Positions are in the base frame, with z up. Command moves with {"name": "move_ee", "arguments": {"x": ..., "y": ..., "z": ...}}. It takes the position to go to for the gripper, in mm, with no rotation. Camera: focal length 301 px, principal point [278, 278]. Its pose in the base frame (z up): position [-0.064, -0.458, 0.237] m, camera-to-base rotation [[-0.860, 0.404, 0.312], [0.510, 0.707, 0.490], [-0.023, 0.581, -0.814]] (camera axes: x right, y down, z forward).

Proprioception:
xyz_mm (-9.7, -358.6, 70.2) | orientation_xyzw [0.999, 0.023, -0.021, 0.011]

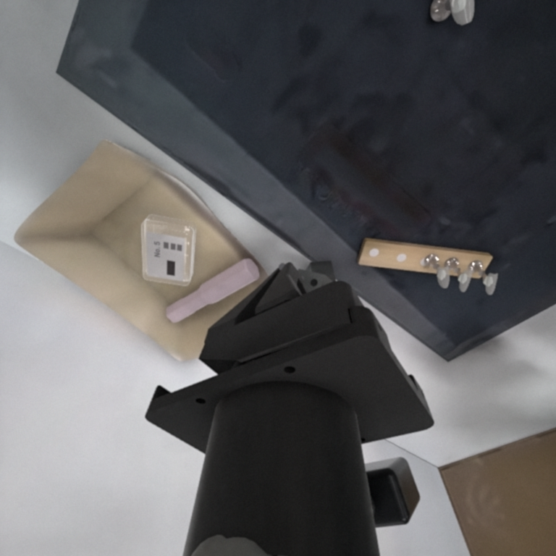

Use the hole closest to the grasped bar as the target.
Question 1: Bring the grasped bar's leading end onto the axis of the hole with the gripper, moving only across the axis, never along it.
{"name": "move_ee", "arguments": {"x": -15.7, "y": -357.1, "z": 72.4}}
